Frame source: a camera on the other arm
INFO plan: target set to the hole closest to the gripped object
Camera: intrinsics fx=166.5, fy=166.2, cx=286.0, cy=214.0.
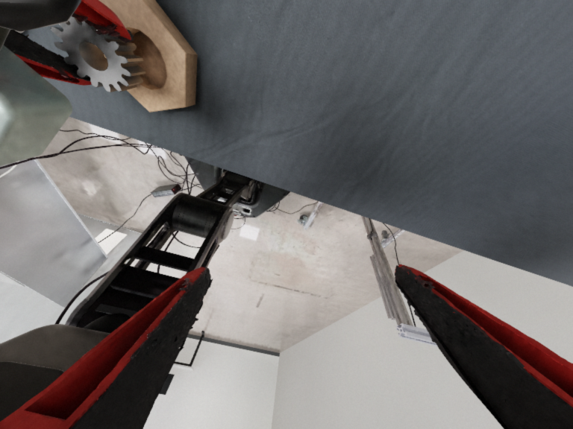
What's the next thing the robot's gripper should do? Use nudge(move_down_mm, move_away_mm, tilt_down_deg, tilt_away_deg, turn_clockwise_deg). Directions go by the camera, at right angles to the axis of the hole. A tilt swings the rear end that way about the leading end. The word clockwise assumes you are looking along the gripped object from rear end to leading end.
nudge(2.1, -7.3, -2, 15, 0)
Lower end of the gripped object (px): (114, 56)
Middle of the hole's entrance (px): (142, 61)
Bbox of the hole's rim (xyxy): [117, 27, 166, 89]
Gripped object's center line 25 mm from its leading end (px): (94, 56)
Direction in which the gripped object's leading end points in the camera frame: [-0.14, -0.69, 0.71]
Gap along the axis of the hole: 20.3 mm
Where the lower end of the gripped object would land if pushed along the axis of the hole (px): (134, 57)
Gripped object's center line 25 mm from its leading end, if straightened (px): (84, 54)
